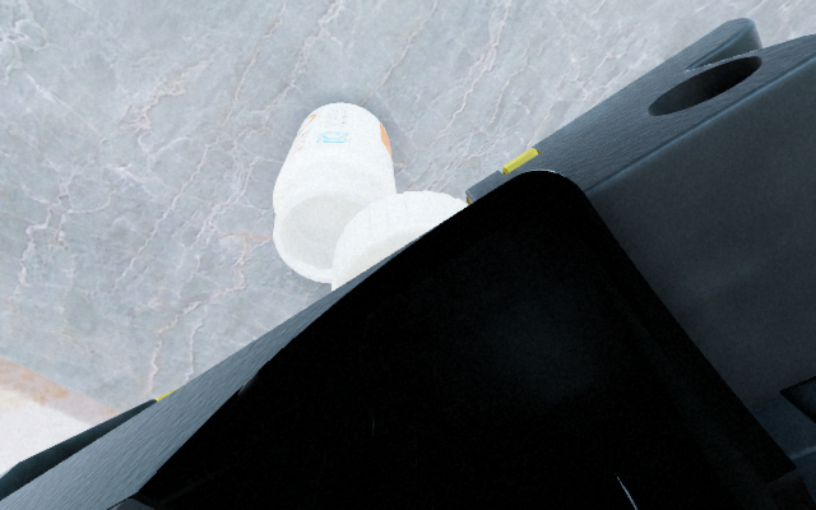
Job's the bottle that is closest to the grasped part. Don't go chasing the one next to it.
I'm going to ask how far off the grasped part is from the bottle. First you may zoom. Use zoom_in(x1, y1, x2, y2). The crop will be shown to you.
zoom_in(190, 70, 590, 470)
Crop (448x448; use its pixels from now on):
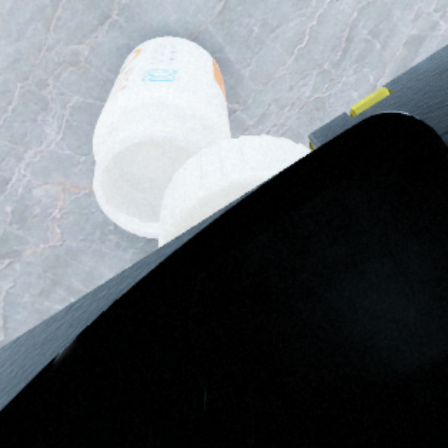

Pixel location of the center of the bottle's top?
(158, 190)

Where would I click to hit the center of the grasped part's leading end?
(252, 215)

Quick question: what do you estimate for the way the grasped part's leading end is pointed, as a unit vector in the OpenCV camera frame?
[-0.10, -0.58, 0.81]

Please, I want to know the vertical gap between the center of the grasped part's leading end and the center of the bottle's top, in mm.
24 mm

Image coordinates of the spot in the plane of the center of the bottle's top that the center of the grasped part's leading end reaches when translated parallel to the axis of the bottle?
(242, 164)

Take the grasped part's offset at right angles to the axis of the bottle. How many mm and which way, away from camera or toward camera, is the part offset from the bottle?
8 mm toward the camera.

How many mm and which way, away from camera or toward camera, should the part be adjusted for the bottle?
8 mm away from the camera.
